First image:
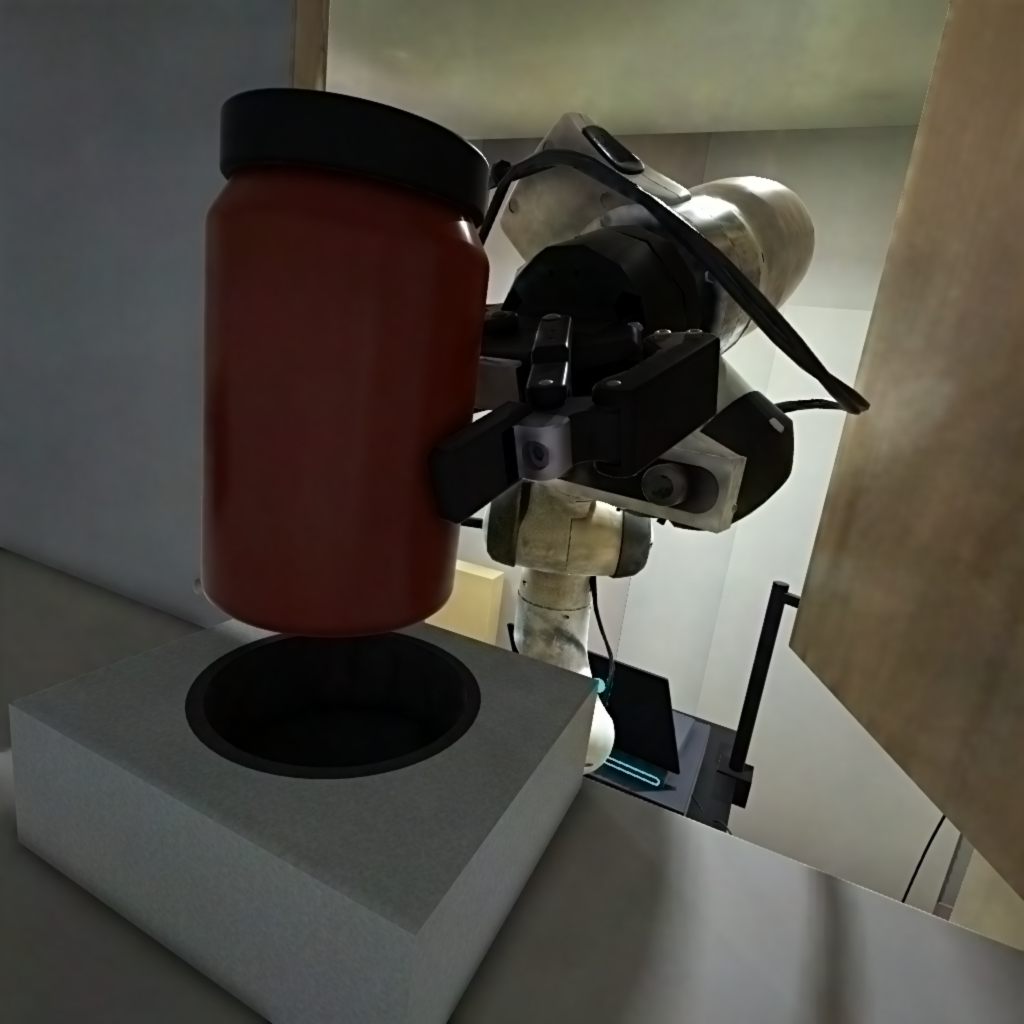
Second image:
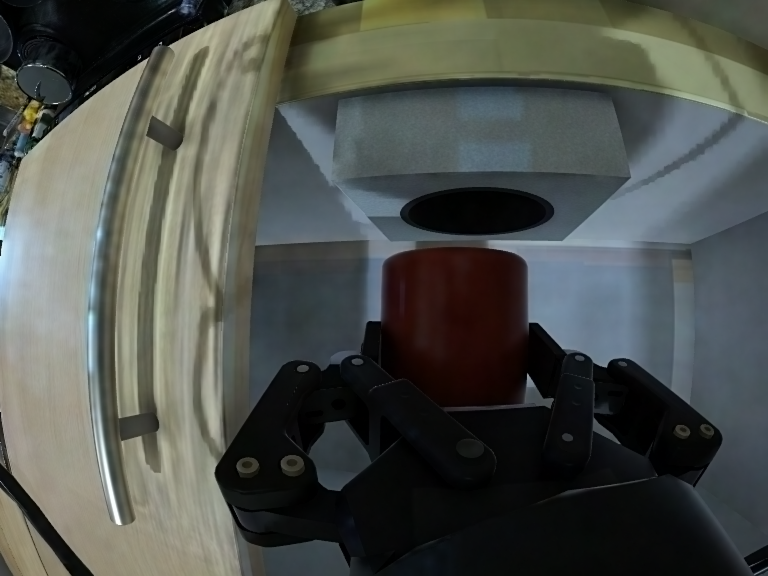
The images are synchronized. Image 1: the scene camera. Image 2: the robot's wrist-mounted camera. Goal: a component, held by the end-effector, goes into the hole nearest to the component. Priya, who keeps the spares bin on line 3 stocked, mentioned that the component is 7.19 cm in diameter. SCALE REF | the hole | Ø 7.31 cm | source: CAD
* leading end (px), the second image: (454, 260)
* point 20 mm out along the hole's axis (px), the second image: (478, 253)
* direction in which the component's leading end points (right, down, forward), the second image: [0.02, -1.00, 0.09]

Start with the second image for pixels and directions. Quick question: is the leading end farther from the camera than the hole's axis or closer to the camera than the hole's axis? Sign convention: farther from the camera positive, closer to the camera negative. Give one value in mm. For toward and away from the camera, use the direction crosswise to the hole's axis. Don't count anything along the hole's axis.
-7.8

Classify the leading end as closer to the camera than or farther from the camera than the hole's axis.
closer
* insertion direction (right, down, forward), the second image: [0.03, -1.00, 0.10]
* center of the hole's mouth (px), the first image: (342, 686)

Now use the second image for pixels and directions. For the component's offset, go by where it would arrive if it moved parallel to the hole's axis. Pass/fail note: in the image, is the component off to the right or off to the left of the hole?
Off to the left

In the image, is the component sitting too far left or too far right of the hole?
Left
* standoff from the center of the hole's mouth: 24.9 mm
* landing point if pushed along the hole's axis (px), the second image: (454, 212)
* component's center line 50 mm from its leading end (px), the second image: (453, 362)
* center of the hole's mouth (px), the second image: (477, 216)
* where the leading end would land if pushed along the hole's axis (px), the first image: (328, 664)
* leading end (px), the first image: (333, 589)
